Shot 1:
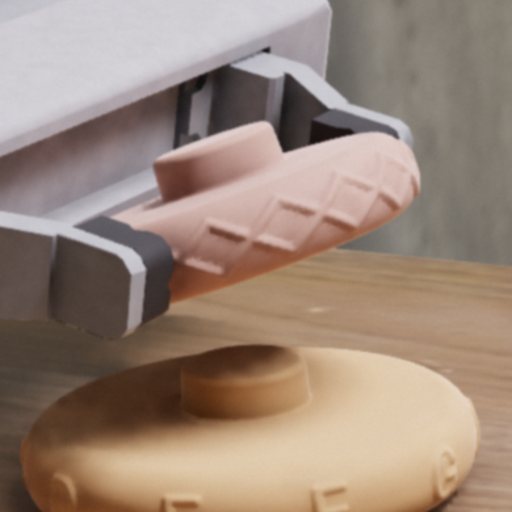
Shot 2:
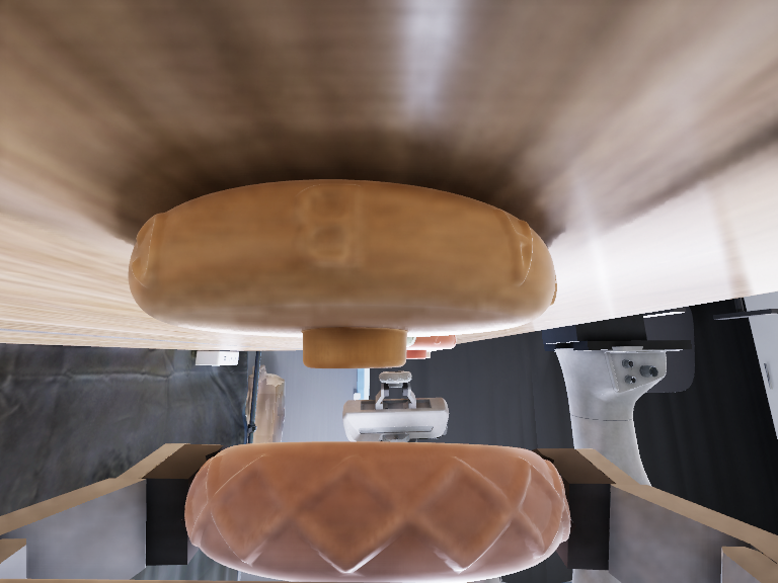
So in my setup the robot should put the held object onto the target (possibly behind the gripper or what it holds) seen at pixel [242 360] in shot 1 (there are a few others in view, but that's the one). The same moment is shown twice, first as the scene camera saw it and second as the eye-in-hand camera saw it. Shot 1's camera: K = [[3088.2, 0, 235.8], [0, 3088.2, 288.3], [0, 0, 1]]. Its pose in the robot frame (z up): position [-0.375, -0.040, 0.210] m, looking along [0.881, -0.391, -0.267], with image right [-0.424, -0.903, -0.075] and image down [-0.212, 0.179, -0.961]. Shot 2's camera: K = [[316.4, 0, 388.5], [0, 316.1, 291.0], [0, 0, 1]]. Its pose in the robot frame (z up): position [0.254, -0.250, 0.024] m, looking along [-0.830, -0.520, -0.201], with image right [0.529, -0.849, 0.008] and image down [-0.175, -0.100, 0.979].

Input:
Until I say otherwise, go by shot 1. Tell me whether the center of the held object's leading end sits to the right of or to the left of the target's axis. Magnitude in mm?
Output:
3.5 mm right

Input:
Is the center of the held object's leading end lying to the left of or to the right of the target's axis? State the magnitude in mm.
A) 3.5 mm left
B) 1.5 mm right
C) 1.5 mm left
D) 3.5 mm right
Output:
D

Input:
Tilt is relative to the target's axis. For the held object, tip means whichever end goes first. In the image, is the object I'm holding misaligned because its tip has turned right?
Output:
Yes

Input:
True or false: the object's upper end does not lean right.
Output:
true

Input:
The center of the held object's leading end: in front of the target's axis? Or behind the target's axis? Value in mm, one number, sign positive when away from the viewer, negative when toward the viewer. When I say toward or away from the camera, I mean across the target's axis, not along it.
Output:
+5.4

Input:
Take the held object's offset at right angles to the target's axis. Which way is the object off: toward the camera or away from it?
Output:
Away from the camera, 5.4 mm.

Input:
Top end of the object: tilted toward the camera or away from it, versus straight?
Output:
Away
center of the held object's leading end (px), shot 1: (252, 261)
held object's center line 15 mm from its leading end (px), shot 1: (228, 192)
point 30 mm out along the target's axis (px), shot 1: (231, 219)
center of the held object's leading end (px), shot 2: (380, 450)
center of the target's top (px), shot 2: (355, 367)
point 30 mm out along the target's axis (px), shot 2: (353, 498)
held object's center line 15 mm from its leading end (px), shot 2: (379, 526)
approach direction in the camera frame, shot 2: [-0.01, -0.98, 0.20]
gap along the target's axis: 19.5 mm
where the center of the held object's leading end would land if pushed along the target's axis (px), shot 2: (380, 366)
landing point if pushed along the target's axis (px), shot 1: (259, 352)

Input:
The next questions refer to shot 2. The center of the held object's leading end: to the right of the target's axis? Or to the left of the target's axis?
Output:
right

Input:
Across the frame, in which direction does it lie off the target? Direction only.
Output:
right
